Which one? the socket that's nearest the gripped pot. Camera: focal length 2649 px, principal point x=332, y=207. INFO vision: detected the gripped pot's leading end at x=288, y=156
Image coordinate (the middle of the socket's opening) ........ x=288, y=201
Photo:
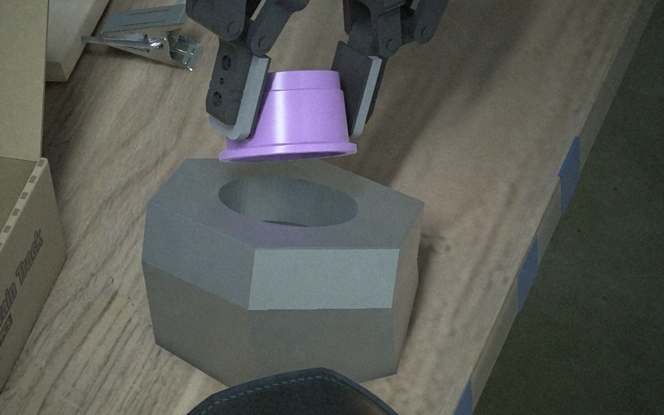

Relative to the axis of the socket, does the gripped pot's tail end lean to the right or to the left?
left
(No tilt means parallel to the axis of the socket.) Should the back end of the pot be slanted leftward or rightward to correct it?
It should be slanted rightward.
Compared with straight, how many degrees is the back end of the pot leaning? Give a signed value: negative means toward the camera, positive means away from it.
+22°
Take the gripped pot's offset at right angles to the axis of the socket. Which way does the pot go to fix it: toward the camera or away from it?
Toward the camera, 2.3 mm.
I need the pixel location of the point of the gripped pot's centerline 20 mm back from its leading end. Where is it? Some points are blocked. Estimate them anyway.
x=285, y=109
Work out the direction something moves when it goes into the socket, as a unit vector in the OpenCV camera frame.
[-0.12, 0.93, 0.34]
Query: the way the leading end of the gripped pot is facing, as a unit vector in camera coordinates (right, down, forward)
[0.06, 1.00, -0.03]
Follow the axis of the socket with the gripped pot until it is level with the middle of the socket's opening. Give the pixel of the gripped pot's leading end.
x=283, y=198
